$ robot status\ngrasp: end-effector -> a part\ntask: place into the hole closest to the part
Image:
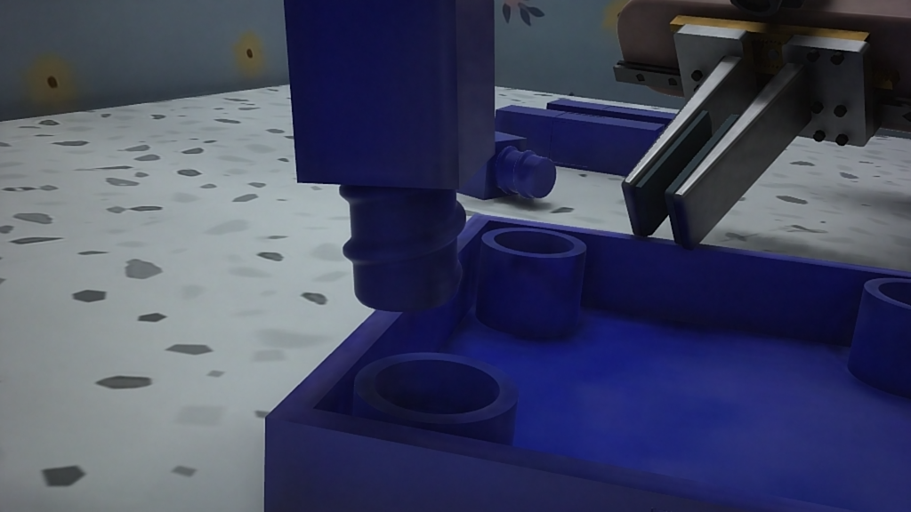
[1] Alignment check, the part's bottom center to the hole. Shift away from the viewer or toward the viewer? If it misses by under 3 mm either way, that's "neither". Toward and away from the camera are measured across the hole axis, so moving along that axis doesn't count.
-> toward

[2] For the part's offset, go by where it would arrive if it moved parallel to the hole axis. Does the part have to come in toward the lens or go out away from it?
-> in

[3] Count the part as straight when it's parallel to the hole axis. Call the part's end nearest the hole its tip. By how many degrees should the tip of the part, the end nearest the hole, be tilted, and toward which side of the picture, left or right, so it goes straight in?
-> 5° to the left

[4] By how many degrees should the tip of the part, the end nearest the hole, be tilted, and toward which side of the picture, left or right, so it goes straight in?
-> 5° to the left

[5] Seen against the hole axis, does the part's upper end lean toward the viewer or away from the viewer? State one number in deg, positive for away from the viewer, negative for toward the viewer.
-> -1

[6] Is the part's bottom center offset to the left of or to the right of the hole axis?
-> left

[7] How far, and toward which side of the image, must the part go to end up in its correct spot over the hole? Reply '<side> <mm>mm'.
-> right 7.1mm
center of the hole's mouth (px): (436, 385)
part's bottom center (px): (406, 293)
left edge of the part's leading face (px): (354, 295)
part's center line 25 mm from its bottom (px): (402, 170)
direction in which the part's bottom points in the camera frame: [0.02, 0.95, 0.31]
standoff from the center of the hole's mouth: 16.9 mm
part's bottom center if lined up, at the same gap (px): (442, 305)
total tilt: 5 deg
